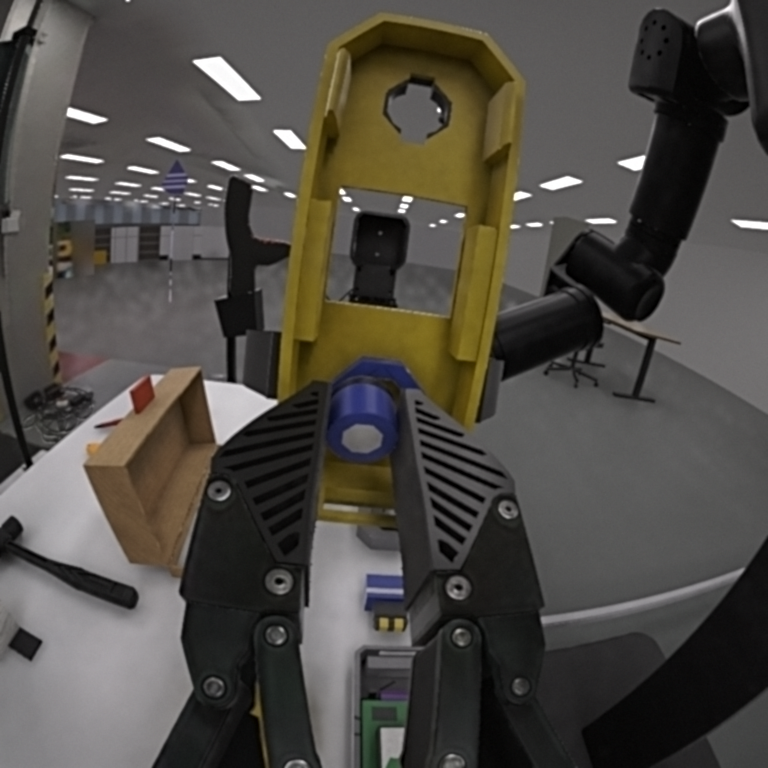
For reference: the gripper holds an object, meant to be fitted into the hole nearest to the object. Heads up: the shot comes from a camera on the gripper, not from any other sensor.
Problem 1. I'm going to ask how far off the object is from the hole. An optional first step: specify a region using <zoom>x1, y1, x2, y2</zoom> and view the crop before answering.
<zoom>260, 300, 440, 480</zoom>
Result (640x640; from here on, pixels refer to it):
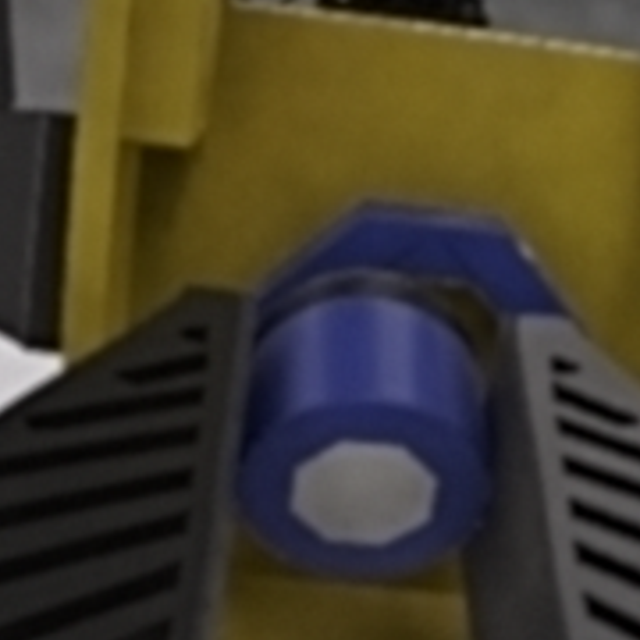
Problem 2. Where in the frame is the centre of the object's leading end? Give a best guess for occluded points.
(361, 351)
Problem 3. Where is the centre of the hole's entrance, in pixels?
(412, 388)
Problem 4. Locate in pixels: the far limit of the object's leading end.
(371, 430)
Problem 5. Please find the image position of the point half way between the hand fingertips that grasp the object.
(362, 422)
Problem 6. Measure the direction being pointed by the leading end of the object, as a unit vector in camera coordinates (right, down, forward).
[-0.05, -0.60, 0.80]
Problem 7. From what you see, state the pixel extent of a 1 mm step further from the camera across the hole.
8.8
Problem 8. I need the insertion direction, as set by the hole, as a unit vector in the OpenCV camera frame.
[-0.07, -0.29, 0.96]
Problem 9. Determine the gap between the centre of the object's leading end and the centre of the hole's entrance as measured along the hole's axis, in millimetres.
10
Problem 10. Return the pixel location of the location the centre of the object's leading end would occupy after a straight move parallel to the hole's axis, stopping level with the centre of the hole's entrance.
(359, 319)
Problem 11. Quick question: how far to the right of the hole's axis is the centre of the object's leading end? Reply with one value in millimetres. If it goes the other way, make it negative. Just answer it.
-5
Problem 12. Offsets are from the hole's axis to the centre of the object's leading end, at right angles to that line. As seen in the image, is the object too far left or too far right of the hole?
Too far left
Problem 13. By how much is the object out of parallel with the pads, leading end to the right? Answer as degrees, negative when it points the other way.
0
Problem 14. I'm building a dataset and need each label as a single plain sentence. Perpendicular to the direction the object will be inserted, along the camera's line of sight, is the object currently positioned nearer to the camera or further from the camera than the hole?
It is positioned nearer to the camera.
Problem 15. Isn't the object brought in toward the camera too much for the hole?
Yes
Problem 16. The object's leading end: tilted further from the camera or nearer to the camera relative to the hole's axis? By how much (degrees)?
20 degrees nearer
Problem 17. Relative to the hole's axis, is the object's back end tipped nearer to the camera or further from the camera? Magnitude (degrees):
20 degrees further
